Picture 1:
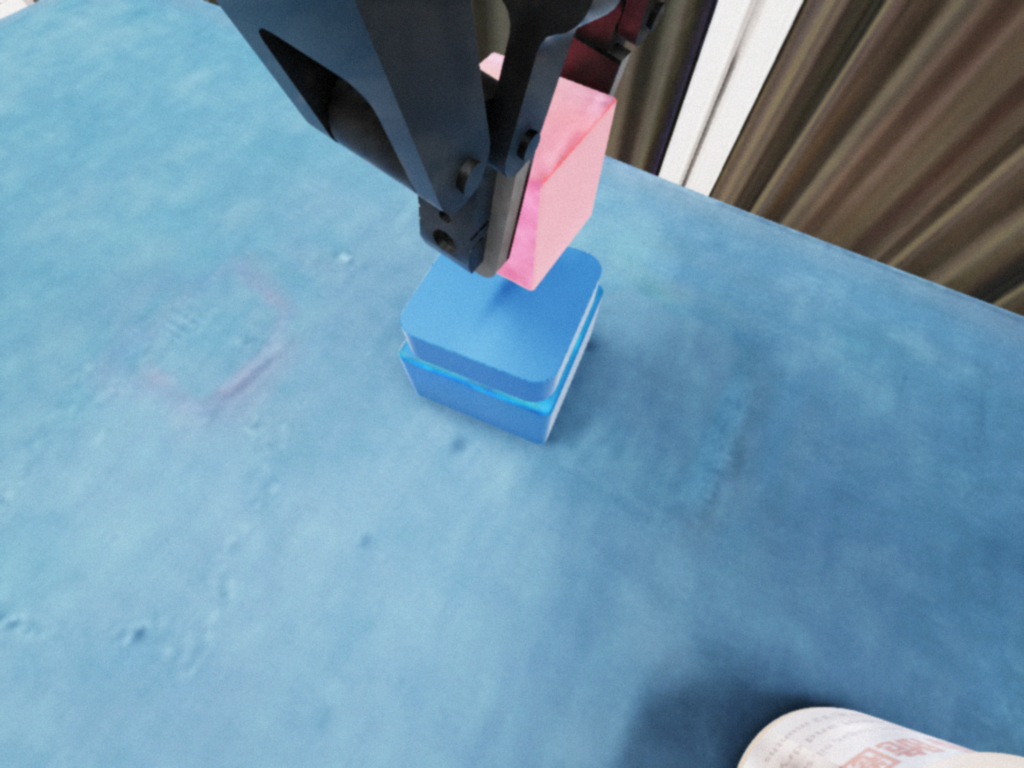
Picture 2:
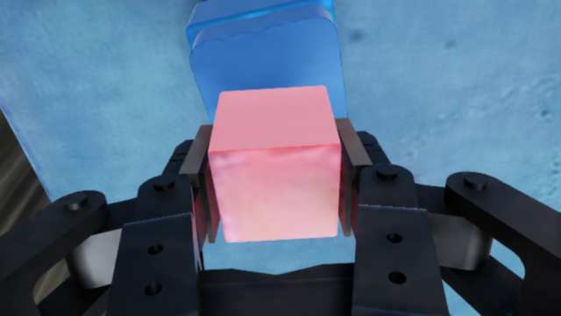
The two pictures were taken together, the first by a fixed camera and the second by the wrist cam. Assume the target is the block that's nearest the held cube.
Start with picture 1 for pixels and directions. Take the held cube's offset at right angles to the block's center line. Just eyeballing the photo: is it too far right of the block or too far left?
It's too far right.

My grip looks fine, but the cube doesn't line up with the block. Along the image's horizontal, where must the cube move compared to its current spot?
To the left of it.

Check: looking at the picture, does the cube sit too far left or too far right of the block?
Too far right

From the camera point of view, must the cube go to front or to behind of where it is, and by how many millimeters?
To behind, 1.2 mm

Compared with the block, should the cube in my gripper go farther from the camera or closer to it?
It should go farther from the camera.

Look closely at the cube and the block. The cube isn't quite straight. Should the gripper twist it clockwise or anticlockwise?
anticlockwise

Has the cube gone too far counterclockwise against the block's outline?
No
